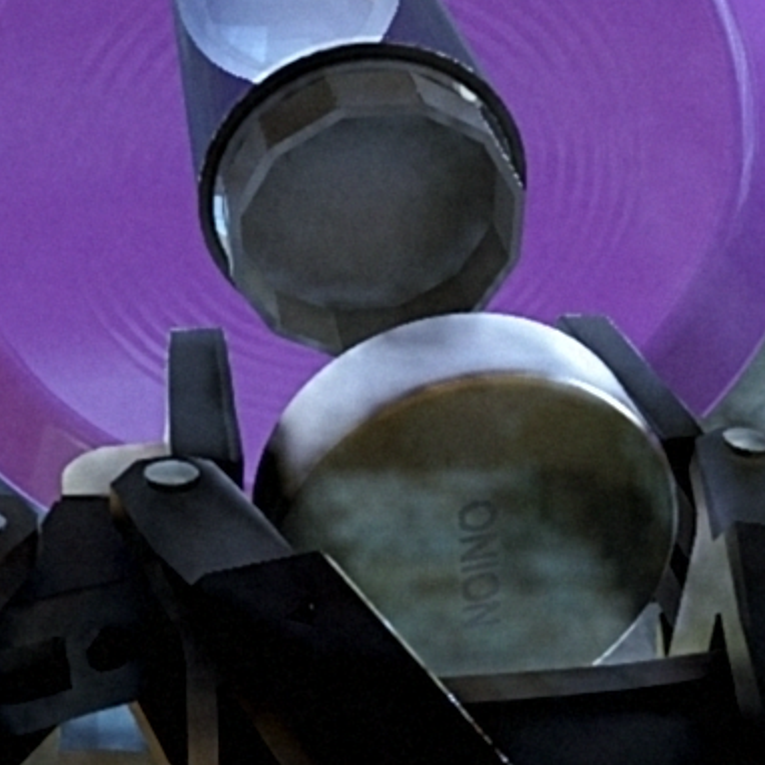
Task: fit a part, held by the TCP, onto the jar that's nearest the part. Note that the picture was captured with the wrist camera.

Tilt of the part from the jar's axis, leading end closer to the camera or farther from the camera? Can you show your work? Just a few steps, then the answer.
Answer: If it were straight, the part would be seen about 46° from end-on
It's seen about 36° from end-on
Its tail end leans 46 - 36 = 10° closer to the camera, so its leading end points farther from the camera
Answer: Farther

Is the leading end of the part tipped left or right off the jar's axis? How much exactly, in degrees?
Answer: 4° left

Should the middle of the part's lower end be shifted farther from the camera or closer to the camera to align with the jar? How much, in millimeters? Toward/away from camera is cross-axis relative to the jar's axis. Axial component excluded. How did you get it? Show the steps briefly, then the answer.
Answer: Leading end at (450, 495), jar at (379, 238)
Gap along the axis ≈ 33.7 mm
Pushed straight on, it lands at (394, 313)
Its miss has a component of 76.6 px farther from the camera
Scale that way ≈ 6.51 px/mm
Offset = 76.6 / 6.51 = 11.8 mm
Answer: 11.8 mm closer
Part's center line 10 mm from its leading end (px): (472, 548)
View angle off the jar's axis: 34°
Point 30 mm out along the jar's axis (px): (430, 392)
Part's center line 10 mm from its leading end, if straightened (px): (470, 562)
